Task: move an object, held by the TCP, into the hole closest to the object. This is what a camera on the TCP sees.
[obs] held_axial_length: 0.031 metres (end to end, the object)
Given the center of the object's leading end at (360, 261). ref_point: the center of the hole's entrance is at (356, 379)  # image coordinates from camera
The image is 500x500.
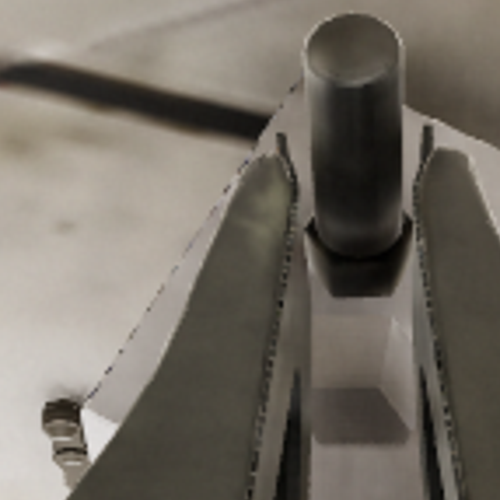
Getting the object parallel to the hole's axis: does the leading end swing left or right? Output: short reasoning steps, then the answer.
Leading end at (360, 261)
30 mm back along its center line: (353, 56)
If it were straight, that would be at (385, 90)
The difference has a component of 37.2 px left
At about 11.96 px/mm, that's 37.2 / 11.96 = 3.1 mm
Its tail end leans asin(3.1 / 30) = 6° that way, so its leading end points right
=> Left

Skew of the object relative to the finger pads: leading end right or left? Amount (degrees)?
Left, 1°

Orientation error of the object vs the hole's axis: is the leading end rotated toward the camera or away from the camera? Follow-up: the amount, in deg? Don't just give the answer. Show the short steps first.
If it were straight, the object would be seen about 29° from end-on
It's seen about 35° from end-on
Its tail end leans 35 - 29 = 6° away from the camera, so its leading end points toward the camera
=> Toward, 6°

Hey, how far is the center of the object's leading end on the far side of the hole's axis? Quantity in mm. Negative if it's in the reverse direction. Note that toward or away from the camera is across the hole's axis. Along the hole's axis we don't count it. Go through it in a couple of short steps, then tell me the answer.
Leading end at (360, 261), hole at (356, 379)
Gap along the axis ≈ 14.9 mm
Pushed straight in, it lands at (351, 327)
Its miss has a component of 50.5 px away from the camera
Scale that way ≈ 8.53 px/mm
Offset = 50.5 / 8.53 = 5.9 mm
=> 5.9

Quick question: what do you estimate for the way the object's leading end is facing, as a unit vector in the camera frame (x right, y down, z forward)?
[0.04, 0.59, 0.81]

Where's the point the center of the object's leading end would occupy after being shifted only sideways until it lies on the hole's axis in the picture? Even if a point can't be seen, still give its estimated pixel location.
(366, 316)
